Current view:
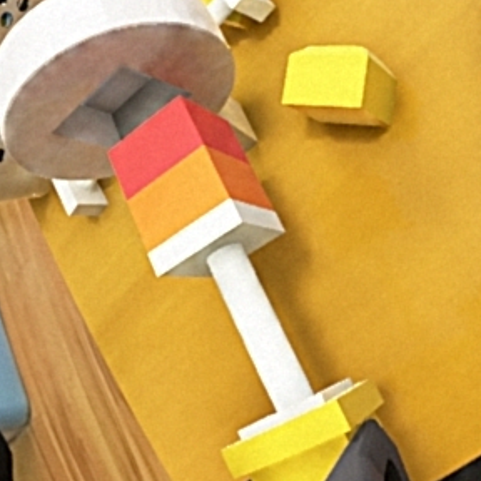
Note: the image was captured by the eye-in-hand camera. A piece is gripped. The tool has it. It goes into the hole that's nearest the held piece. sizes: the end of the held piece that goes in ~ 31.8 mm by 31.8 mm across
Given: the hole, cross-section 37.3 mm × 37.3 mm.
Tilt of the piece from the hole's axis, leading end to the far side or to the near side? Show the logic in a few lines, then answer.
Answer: Leading end at x=169, y=135
50 mm back along its center line: x=229, y=263
If it were straight, that would be at x=224, y=264
The difference has a component of 1.4 px to the far side
At about 0.94 px/mm, that's 1.4 / 0.94 = 1.5 mm
Its tail end leans asin(1.5 / 50) = 2° that way, so its leading end points to the near side
So: near side

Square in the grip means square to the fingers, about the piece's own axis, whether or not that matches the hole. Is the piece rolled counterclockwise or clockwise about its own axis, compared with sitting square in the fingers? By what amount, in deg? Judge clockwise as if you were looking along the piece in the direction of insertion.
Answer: 3 deg clockwise

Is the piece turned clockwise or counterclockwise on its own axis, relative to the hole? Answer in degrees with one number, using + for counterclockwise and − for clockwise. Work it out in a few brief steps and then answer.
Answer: Across its leading end, its midline runs from x=136, y=161 to x=205, y=109
Matched to the hole, that would run from x=139, y=162 to x=203, y=108
So it's rolled about 5° clockwise
So: -5

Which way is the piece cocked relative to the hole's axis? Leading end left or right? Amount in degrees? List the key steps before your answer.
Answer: Leading end at x=169, y=135
50 mm back along its center line: x=229, y=263
If it were straight, that would be at x=224, y=264
The difference has a component of 4.6 px right
At about 3.21 px/mm, that's 4.6 / 3.21 = 1.4 mm
Its tail end leans asin(1.4 / 50) = 2° that way, so its leading end points left
So: 2 deg left

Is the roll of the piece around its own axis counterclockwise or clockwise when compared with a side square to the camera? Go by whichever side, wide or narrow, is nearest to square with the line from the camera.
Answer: counterclockwise

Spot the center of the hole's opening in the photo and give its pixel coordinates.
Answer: x=123, y=112

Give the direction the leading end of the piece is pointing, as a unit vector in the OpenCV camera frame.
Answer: [-0.43, -0.87, 0.26]

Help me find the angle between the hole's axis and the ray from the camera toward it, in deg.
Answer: 55

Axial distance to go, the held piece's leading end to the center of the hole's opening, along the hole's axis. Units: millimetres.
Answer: 14.8 mm

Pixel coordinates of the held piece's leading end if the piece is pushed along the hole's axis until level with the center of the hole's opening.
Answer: x=156, y=103

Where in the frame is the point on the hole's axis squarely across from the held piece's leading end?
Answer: x=135, y=146

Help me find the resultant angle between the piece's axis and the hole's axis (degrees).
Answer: 2
